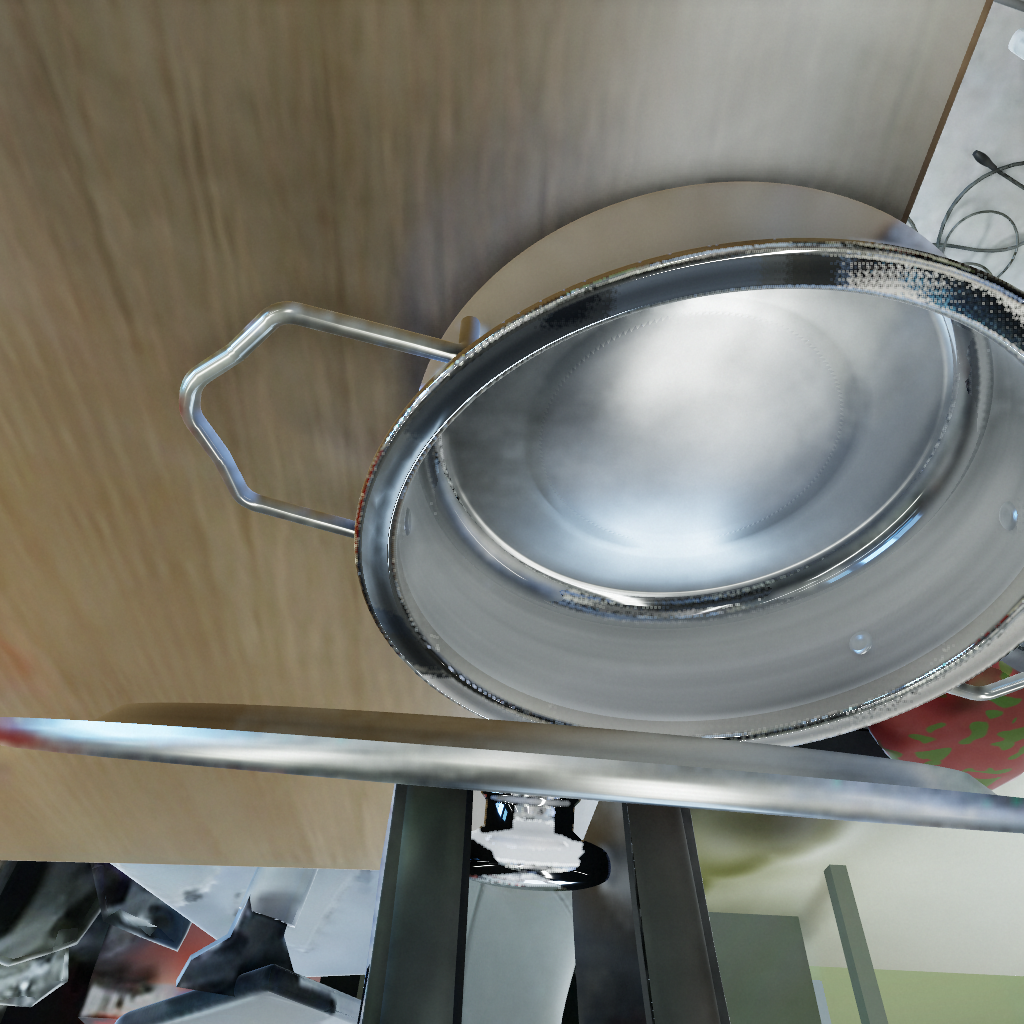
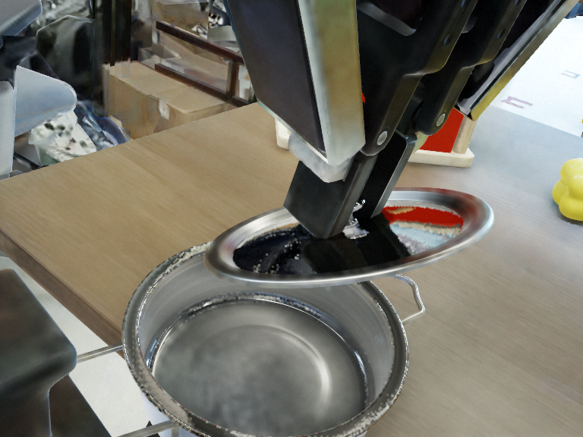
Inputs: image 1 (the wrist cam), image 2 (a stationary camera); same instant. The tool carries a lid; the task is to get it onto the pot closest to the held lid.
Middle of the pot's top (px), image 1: (717, 583)
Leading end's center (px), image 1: (533, 747)
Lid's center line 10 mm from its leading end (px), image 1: (526, 849)
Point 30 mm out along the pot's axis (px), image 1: (760, 789)
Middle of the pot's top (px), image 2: (270, 320)
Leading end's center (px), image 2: (344, 234)
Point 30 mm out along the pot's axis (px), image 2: (282, 253)
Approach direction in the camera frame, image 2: [-0.15, 0.82, 0.55]
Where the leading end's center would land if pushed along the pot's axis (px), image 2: (328, 297)
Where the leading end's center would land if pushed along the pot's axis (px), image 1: (533, 540)

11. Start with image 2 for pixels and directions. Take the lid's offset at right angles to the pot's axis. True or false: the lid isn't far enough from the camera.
False

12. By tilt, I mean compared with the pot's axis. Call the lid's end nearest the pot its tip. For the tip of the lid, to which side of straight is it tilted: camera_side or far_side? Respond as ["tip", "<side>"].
["tip", "camera_side"]

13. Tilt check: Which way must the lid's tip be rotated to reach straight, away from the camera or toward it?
The tip must be rotated 16° away from the camera.

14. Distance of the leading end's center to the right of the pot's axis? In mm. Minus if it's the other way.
18.9

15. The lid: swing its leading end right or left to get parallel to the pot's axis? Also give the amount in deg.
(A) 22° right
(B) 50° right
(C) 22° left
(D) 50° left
C

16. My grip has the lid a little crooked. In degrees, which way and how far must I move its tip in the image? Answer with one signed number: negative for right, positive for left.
22°

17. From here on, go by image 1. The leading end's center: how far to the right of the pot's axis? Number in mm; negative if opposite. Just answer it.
-23.8

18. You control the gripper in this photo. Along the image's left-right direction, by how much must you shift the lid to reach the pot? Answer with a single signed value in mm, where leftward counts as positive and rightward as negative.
-23.8 mm

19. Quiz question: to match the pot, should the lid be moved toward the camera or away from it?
Away from it

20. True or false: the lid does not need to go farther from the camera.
False

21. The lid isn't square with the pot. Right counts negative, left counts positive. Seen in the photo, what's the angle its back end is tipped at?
8°
